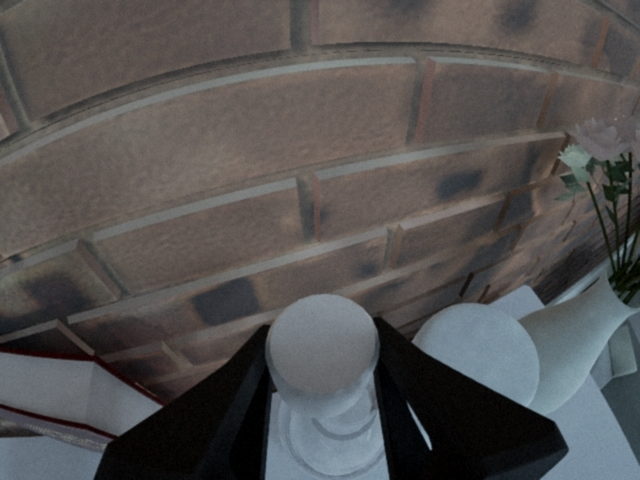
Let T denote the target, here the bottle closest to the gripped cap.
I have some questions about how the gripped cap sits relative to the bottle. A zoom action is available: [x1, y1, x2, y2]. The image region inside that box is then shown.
[230, 270, 430, 470]
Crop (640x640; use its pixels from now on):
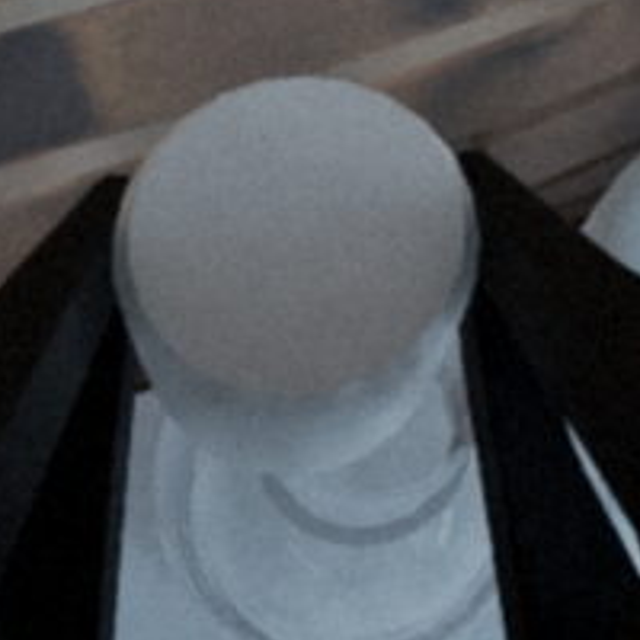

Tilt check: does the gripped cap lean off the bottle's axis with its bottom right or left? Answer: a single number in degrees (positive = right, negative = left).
-1

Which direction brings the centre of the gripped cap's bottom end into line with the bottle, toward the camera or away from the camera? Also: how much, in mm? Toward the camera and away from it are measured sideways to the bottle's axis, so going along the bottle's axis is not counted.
Toward, 0.4 mm

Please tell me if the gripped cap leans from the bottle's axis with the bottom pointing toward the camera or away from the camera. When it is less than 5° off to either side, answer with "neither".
neither

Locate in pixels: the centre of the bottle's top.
(372, 396)

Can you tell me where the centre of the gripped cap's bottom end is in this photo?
(293, 324)

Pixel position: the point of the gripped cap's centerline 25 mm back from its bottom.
(295, 245)

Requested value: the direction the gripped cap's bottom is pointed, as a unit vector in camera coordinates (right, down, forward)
[0.00, 0.67, 0.74]

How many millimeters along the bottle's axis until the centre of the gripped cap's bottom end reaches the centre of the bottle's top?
29.1 mm

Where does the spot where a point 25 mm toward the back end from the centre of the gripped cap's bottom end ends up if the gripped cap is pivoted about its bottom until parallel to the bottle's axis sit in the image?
(291, 243)

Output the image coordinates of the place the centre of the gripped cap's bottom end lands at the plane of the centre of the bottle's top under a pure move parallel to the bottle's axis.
(295, 386)
